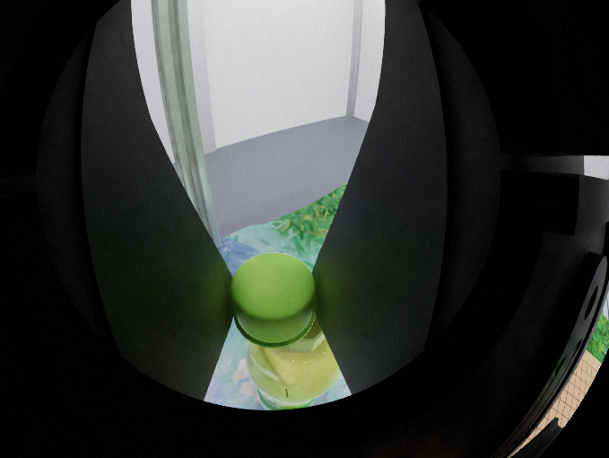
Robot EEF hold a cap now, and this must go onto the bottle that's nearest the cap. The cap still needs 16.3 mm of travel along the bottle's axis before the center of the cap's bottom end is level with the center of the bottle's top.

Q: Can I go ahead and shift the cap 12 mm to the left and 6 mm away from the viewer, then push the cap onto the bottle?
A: Not yet. That move goes the wrong way. Move the cap 12 mm to the right and 6 mm away from the viewer. Then push it straight on.
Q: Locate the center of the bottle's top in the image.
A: (302, 317)
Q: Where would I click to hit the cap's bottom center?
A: (274, 310)
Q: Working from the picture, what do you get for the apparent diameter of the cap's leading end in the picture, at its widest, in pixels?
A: 81
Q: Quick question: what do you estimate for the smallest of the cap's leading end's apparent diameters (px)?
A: 70
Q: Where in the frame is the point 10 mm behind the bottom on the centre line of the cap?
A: (273, 297)
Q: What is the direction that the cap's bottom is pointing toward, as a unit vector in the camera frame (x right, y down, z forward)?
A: [0.03, 0.79, 0.61]
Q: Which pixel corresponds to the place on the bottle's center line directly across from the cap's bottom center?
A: (305, 300)
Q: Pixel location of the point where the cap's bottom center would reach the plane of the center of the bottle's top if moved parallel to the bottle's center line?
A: (274, 327)
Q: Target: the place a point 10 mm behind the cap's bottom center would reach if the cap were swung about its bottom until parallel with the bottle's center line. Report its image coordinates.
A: (274, 298)
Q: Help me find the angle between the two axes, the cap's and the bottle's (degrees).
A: 2
